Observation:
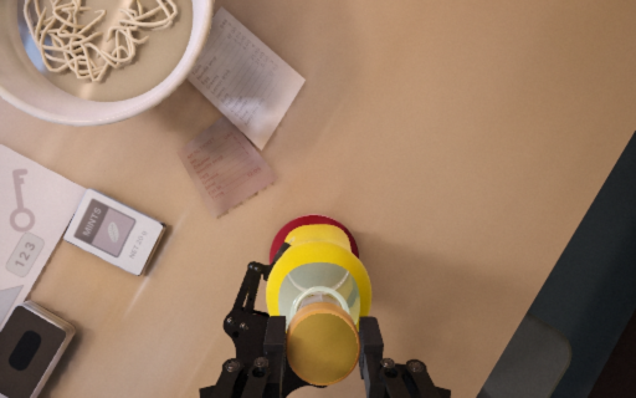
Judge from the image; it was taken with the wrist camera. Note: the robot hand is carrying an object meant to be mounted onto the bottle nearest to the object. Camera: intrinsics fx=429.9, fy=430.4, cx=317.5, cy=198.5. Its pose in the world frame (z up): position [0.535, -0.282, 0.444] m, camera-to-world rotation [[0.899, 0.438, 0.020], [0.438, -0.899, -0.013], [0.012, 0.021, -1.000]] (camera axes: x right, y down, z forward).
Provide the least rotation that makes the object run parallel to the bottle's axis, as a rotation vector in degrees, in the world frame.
[6, 2, 0]
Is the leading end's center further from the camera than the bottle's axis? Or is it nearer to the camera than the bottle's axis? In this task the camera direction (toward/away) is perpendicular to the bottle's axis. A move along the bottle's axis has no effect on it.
nearer
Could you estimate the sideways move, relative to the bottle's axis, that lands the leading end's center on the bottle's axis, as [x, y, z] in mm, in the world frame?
[1.0, -2.5, 0.0]
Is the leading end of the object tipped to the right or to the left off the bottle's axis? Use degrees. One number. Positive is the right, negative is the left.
-1
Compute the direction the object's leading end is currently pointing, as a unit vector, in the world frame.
[0.03, -0.10, -0.99]
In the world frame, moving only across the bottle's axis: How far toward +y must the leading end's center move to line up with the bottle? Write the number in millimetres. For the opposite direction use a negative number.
-2.5
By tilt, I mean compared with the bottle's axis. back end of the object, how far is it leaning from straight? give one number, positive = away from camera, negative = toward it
-6°
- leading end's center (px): (321, 338)
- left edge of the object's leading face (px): (285, 340)
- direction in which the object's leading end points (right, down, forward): [-0.03, 0.08, 1.00]
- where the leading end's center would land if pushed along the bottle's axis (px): (320, 319)
